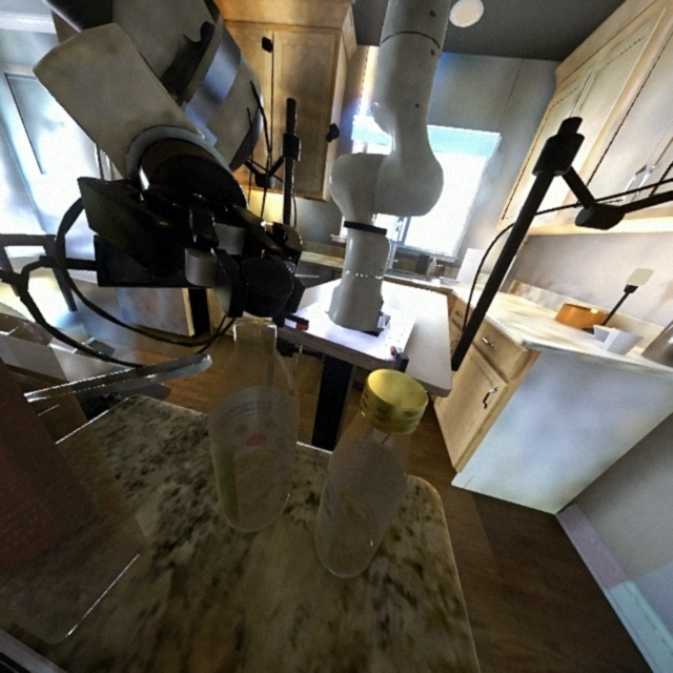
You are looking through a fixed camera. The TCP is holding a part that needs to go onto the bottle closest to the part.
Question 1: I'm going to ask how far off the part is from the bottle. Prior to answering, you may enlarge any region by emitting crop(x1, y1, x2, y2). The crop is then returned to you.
crop(200, 250, 320, 370)
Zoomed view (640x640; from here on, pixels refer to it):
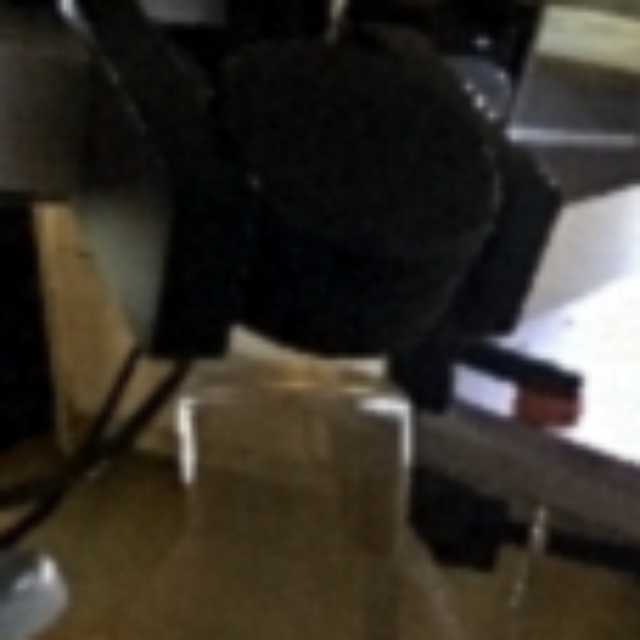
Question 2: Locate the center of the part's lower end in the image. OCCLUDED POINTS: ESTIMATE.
(315, 254)
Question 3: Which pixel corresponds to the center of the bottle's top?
(299, 402)
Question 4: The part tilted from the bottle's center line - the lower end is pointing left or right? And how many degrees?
Left, 15.4 deg
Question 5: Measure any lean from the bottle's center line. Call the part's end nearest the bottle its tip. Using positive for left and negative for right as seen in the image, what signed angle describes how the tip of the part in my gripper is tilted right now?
15.4°
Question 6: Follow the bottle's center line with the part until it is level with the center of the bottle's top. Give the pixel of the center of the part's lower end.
(316, 399)
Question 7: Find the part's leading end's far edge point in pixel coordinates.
(333, 167)
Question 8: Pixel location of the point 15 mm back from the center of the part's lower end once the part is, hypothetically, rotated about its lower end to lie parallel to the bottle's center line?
(315, 118)
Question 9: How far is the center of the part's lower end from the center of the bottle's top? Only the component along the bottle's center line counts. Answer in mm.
17.9 mm
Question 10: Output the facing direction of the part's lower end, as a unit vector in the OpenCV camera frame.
[-0.53, 0.53, 0.67]
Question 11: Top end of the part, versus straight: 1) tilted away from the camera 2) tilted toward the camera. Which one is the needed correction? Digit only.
1
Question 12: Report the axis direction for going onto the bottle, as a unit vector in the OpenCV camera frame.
[-0.16, 0.89, 0.44]
